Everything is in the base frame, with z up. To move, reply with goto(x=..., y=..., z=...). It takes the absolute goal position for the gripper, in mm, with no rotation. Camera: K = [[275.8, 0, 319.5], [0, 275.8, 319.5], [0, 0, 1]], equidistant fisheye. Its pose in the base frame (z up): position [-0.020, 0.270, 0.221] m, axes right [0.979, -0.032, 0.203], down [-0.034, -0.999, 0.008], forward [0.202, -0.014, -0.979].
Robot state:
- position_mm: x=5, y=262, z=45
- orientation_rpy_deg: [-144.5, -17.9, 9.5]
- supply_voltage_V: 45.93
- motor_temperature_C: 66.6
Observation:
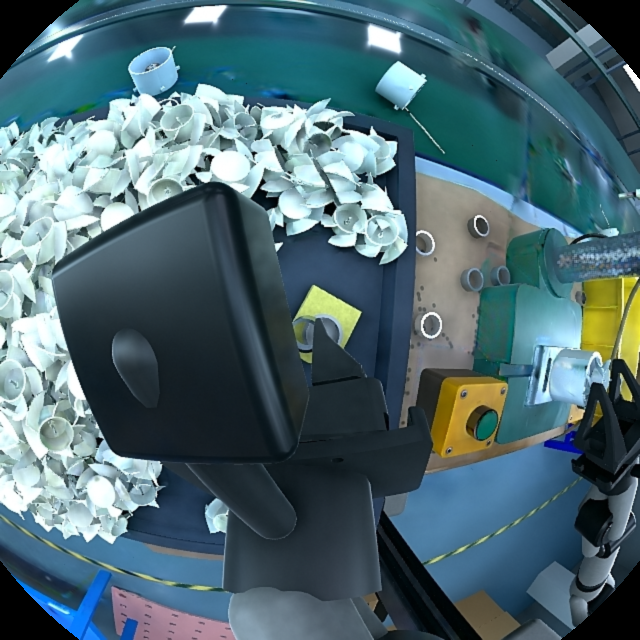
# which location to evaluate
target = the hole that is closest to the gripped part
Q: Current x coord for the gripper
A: 5 mm
